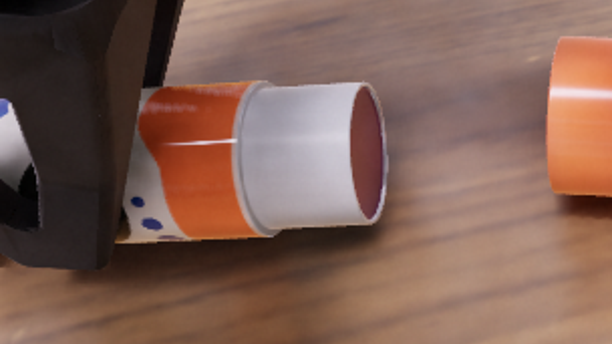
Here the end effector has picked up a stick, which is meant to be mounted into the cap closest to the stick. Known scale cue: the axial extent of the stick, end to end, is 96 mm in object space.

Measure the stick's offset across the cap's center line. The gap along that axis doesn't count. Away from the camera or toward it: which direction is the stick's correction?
Away from the camera.
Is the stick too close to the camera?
Yes.
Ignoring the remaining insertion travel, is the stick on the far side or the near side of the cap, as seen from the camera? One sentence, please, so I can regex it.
It is on the near side.
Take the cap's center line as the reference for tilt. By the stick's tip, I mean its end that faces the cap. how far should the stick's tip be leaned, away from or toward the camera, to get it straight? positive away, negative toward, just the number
-6°
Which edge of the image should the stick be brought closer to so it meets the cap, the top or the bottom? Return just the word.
top
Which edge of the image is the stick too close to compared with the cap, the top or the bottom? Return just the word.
bottom
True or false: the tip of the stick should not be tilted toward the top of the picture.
True
